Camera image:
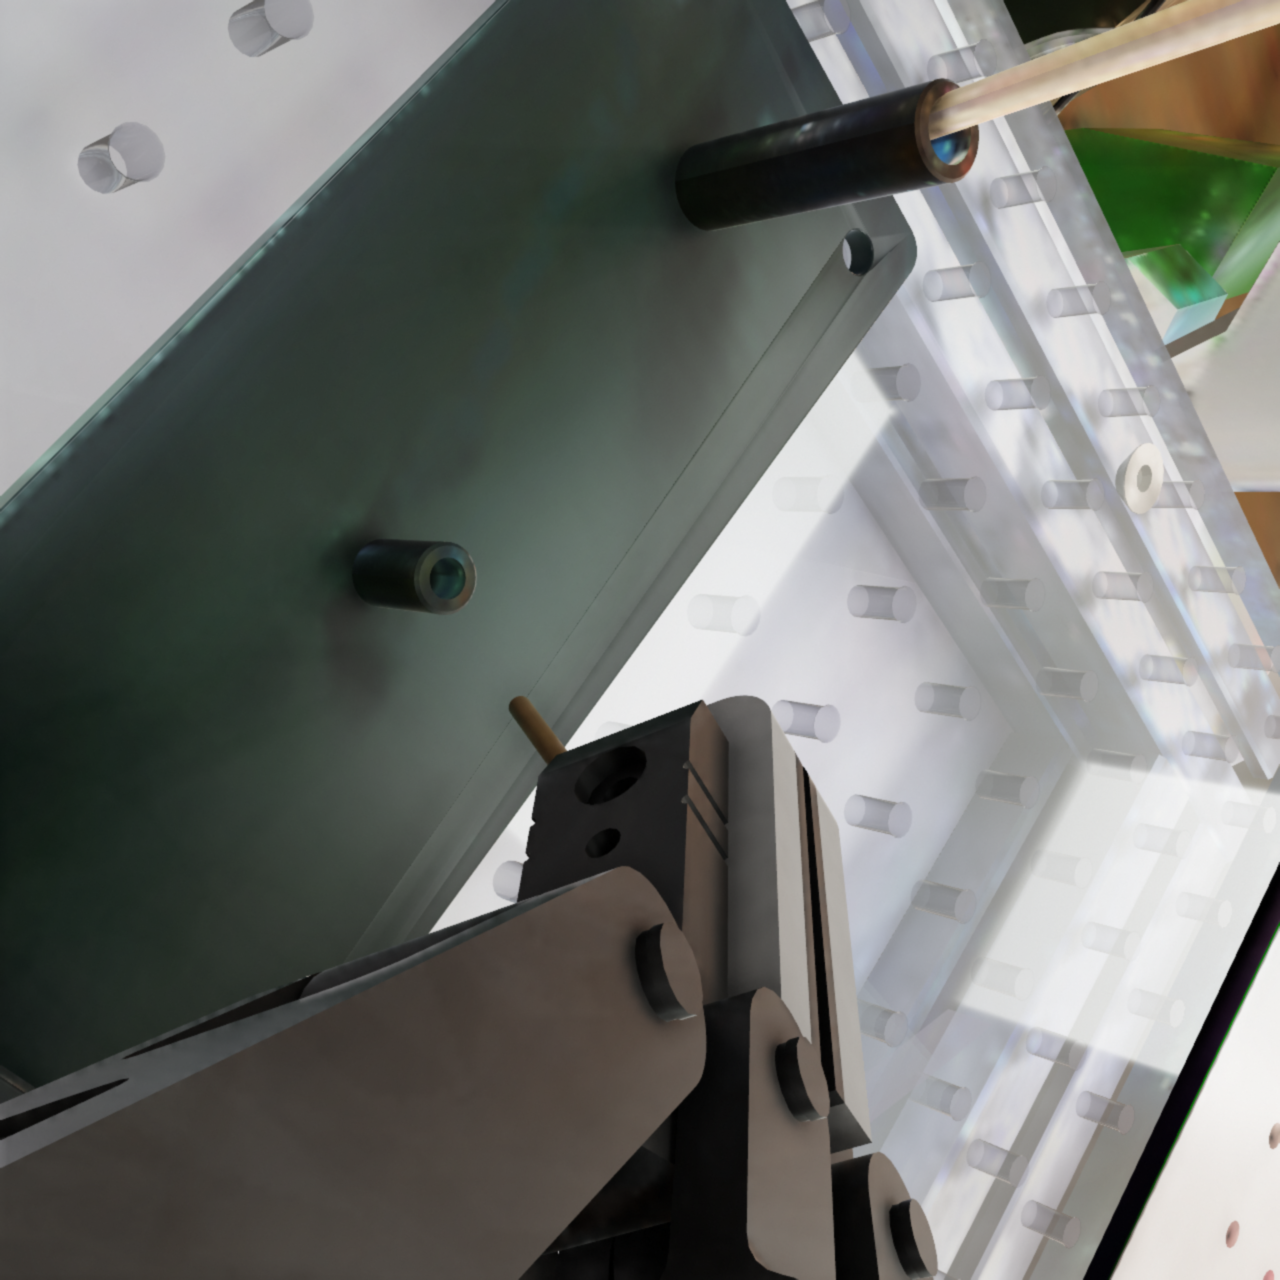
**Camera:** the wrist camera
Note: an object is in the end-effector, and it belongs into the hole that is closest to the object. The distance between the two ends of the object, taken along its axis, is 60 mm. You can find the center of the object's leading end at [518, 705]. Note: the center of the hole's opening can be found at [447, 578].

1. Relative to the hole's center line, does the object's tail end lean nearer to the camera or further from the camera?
nearer
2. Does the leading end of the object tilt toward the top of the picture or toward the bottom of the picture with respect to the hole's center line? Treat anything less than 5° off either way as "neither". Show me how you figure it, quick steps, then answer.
Leading end at [518, 705]
10 mm back along its center line: [546, 743]
If it were straight, that would be at [574, 716]
The difference has a component of 30.1 px toward the bottom of the picture
At about 9.61 px/mm, that's 30.1 / 9.61 = 3.1 mm
Its tail end leans asin(3.1 / 10) = 18° that way, so its leading end points toward the top of the picture
So: up
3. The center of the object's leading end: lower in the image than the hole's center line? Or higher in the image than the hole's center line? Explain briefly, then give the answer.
Leading end at [518, 705], hole at [447, 578]
Gap along the axis ≈ 4.8 mm
Pushed straight in, it lands at [494, 700]
Its miss has a component of 114.7 px toward the bottom of the picture
Scale that way ≈ 9.06 px/mm
Offset = 114.7 / 9.06 = 12.7 mm
So: lower
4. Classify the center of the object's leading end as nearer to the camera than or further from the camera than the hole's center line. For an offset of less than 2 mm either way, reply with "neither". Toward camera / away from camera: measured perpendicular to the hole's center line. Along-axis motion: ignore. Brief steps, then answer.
Leading end at [518, 705], hole at [447, 578]
Gap along the axis ≈ 4.8 mm
Pushed straight in, it lands at [494, 700]
Its miss has a component of 63.2 px further from the camera
Scale that way ≈ 7.59 px/mm
Offset = 63.2 / 7.59 = 8.3 mm
So: further
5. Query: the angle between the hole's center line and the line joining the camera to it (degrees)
32
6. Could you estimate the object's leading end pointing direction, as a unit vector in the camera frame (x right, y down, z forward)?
[-0.36, -0.35, 0.86]
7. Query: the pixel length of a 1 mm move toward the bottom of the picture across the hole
9.2
